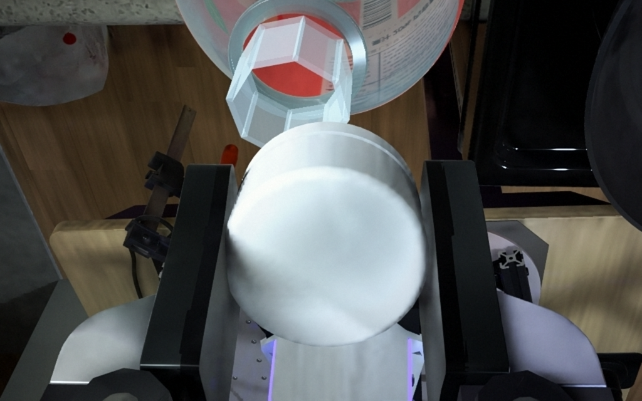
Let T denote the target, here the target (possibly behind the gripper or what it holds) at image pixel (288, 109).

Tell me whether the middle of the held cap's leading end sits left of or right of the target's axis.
Right

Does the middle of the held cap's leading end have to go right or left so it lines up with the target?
Left

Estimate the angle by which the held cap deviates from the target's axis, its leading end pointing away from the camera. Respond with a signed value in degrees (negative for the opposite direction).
18

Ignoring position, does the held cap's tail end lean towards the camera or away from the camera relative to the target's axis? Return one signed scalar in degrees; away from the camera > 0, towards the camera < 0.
-18
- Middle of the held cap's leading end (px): (328, 207)
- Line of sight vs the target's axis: 34°
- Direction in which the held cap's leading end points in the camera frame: [0.05, -0.41, 0.91]
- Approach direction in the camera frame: [0.07, -0.66, 0.74]
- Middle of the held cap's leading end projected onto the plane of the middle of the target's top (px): (337, 113)
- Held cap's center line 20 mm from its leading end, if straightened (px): (319, 296)
